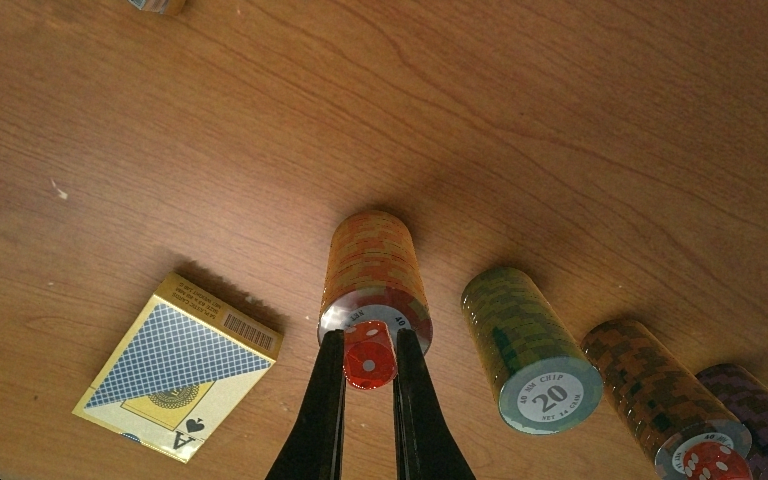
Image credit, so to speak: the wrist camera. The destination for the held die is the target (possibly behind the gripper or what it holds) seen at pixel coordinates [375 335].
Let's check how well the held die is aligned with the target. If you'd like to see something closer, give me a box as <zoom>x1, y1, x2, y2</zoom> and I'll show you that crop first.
<zoom>230, 190, 500, 460</zoom>
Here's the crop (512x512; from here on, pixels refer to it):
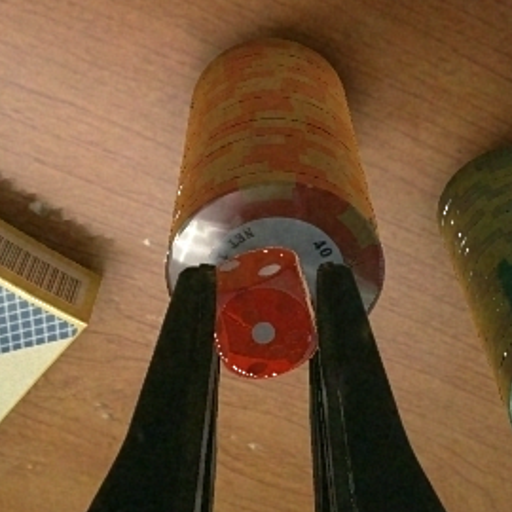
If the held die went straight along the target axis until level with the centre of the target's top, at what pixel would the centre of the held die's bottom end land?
(262, 276)
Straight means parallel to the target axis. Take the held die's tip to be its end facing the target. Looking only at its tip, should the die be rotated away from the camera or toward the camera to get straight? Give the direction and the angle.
Toward the camera, 15°
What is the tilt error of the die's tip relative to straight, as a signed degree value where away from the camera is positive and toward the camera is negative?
+15°
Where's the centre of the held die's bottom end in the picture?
(262, 291)
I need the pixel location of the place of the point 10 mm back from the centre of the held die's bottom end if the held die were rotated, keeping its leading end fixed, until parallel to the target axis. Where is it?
(262, 329)
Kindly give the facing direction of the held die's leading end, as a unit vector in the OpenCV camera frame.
[-0.05, -0.18, 0.98]
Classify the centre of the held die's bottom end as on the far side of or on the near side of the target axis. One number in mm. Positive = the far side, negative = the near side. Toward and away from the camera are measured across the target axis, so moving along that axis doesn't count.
+0.2
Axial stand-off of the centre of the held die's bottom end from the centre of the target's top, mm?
4.0 mm
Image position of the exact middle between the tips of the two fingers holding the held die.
(265, 281)
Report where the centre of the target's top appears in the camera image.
(275, 275)
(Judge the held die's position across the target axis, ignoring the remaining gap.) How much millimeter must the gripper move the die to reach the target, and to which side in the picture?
2.5 mm to the right
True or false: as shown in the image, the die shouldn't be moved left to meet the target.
True
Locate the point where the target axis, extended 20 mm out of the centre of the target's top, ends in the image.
(278, 354)
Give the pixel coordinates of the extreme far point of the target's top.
(277, 360)
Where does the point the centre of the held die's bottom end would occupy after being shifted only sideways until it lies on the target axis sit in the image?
(276, 289)
